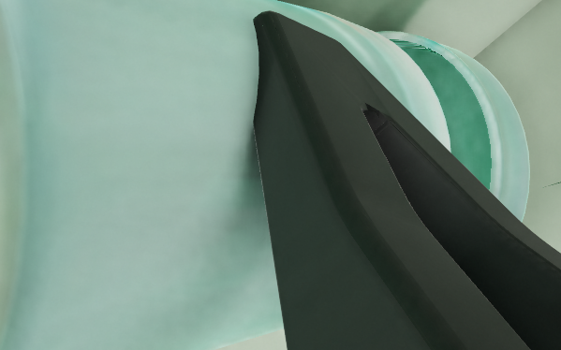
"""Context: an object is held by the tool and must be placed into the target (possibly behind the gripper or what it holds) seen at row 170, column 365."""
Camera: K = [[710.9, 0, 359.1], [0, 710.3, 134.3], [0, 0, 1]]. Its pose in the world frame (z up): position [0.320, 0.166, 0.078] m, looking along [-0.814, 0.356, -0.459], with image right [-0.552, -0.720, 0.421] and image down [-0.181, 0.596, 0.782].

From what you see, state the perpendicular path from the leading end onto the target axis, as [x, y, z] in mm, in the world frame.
[0.0, -1.8, 1.4]
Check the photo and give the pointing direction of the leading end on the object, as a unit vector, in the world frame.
[-0.98, -0.03, -0.18]
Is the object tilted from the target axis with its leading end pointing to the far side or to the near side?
far side
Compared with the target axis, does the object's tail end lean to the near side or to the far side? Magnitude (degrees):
near side, 7 degrees
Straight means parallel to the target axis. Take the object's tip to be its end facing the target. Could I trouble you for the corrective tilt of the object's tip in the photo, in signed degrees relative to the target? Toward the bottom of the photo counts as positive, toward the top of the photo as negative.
+7°
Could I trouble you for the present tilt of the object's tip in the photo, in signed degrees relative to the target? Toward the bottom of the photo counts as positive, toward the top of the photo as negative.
-7°
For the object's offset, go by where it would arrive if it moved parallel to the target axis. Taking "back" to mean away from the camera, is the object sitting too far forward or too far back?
too far back
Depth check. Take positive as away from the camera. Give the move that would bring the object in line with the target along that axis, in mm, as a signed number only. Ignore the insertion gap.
-2.3
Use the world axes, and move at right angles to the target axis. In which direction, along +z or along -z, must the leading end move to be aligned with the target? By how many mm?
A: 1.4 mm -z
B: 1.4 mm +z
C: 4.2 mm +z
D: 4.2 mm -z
B
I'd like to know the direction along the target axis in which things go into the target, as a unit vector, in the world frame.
[-1.00, -0.03, 0.00]
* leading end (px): [320, 162]
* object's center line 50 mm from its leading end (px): [65, 168]
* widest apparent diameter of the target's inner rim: 275 px
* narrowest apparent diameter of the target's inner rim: 224 px
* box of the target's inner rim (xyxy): [264, 38, 491, 309]
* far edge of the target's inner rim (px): [266, 148]
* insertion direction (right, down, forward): [0.57, 0.16, 0.80]
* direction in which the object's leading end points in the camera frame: [0.49, 0.02, 0.87]
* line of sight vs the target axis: 35 degrees
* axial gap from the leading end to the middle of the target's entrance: 10.0 mm
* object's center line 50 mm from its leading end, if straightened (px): [40, 101]
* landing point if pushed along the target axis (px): [354, 169]
